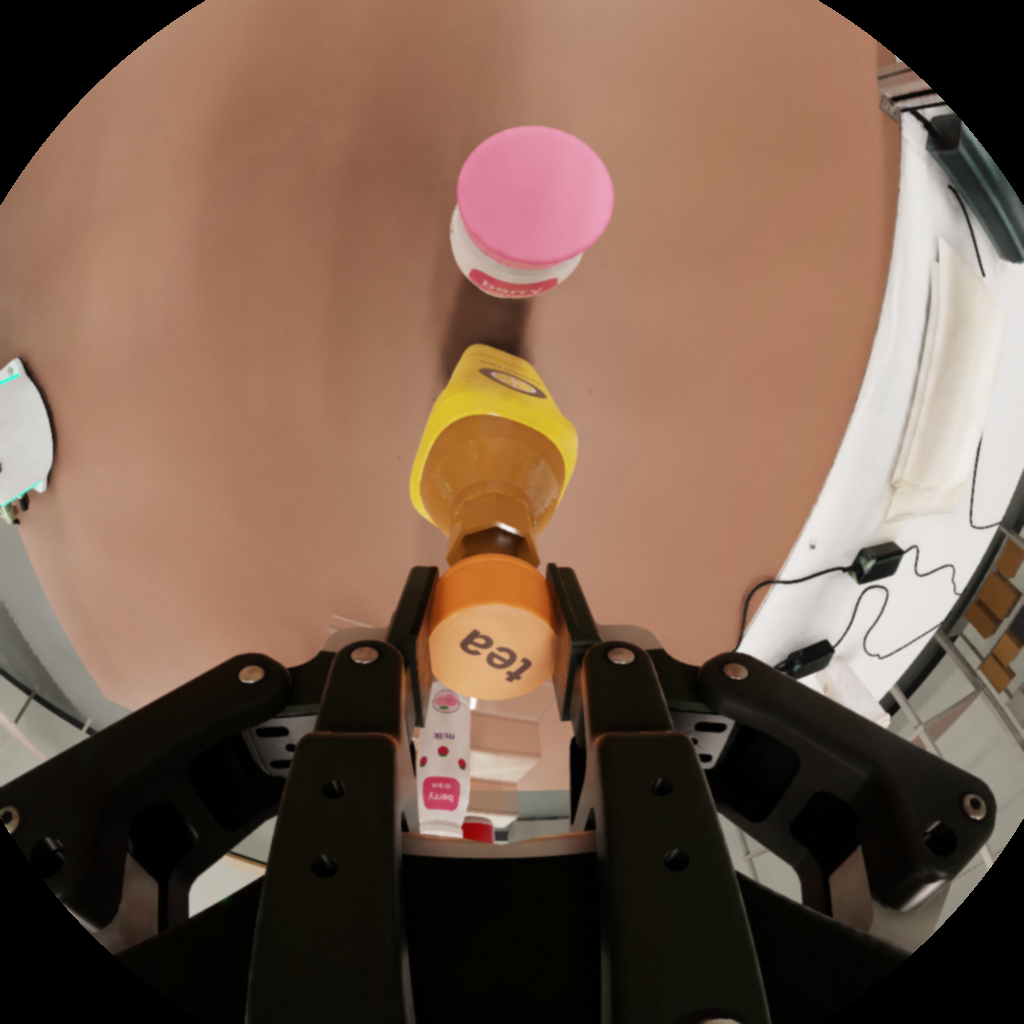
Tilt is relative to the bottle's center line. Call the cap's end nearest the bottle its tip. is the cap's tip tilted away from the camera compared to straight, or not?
yes
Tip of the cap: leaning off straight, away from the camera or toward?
Away
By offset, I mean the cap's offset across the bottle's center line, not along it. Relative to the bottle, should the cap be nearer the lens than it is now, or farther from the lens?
Nearer
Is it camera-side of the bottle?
No.
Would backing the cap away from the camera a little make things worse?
Yes
